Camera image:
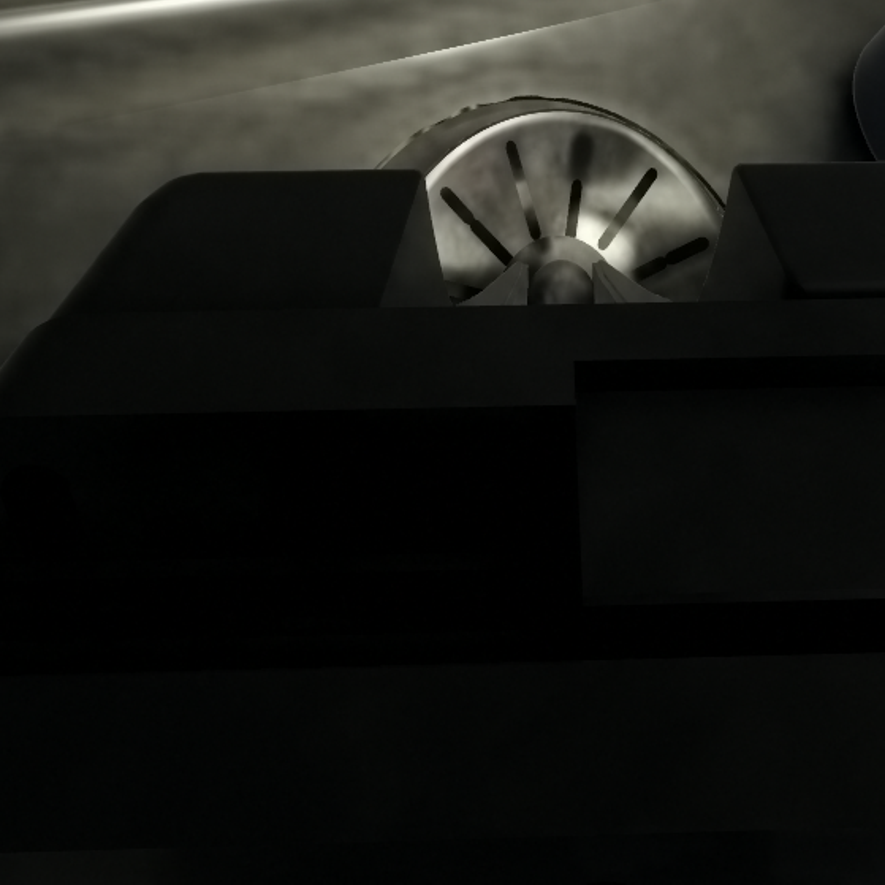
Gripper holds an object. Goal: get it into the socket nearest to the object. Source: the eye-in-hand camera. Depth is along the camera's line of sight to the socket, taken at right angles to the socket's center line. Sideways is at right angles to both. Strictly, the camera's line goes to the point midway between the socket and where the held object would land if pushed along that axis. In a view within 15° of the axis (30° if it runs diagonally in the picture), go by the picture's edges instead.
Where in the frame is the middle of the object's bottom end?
(557, 310)
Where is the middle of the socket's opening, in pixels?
(555, 317)
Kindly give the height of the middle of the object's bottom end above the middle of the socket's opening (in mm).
6.0
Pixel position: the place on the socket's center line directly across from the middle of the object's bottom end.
(560, 309)
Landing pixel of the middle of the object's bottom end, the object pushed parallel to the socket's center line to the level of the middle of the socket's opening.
(552, 318)
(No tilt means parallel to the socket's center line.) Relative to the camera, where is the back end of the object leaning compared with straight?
Toward the camera
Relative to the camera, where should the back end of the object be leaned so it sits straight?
Away from the camera
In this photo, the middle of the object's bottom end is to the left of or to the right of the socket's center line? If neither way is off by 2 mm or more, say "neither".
neither
